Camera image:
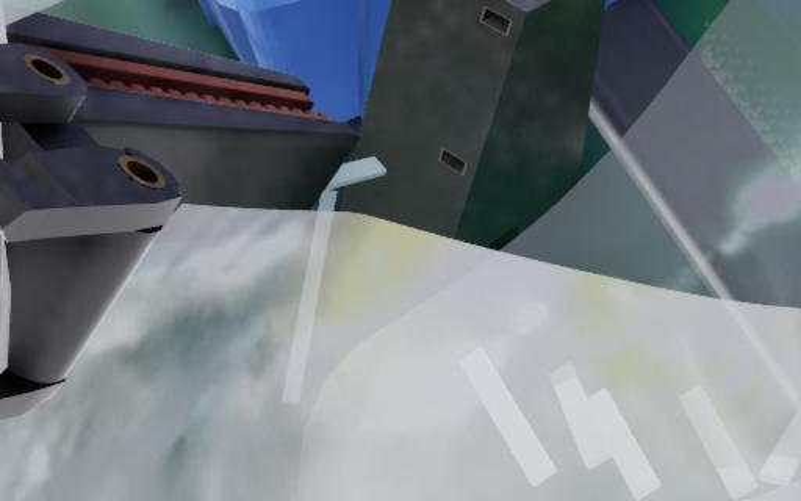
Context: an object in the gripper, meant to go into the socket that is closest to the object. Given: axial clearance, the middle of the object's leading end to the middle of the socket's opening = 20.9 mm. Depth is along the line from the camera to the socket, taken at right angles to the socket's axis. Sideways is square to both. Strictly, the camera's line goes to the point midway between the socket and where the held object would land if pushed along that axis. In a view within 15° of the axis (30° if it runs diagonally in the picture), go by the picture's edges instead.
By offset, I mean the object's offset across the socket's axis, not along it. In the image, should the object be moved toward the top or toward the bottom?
Bottom
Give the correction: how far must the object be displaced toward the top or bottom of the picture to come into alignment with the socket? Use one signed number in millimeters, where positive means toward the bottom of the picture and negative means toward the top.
+8 mm
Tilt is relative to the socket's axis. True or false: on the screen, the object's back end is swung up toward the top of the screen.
True
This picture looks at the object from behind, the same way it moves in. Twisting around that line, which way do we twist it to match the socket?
Counterclockwise.
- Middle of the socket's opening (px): [452, 161]
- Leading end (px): [379, 165]
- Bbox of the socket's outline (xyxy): [440, 149, 465, 174]
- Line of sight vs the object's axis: 40°
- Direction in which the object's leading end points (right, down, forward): [0.61, -0.21, 0.77]
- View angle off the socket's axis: 41°
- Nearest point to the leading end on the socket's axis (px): [397, 196]
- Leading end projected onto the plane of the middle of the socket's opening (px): [435, 133]
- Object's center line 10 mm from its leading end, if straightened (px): [349, 182]
